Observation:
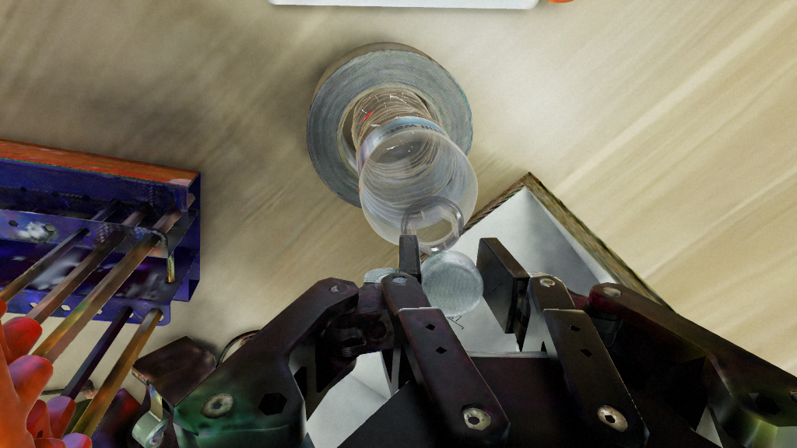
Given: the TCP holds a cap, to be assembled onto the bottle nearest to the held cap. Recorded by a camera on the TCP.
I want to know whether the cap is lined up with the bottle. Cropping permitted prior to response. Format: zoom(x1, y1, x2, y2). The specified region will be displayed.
zoom(350, 160, 520, 330)
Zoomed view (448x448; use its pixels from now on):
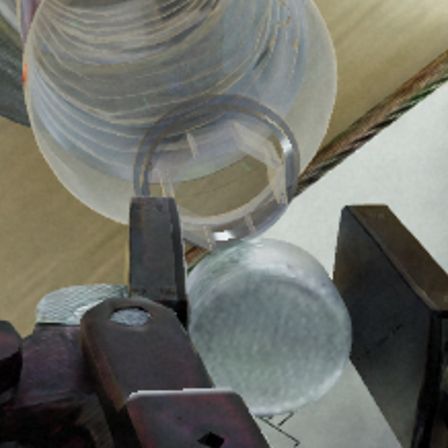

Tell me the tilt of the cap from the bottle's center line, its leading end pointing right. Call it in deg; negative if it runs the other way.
0

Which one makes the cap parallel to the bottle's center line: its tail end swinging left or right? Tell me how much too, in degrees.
0°

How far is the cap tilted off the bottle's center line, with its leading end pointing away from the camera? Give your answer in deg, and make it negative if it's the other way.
+7

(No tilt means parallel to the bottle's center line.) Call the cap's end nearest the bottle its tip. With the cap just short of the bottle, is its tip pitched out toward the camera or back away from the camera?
Back away from the camera

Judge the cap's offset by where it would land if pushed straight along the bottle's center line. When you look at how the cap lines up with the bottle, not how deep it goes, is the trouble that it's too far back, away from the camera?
Yes

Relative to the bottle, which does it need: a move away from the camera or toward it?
toward
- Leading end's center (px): [256, 312]
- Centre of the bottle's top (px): [226, 198]
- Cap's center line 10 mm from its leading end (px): [268, 347]
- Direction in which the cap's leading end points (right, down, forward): [-0.07, -0.39, 0.92]
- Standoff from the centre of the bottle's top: 18.1 mm
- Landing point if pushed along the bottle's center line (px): [233, 248]
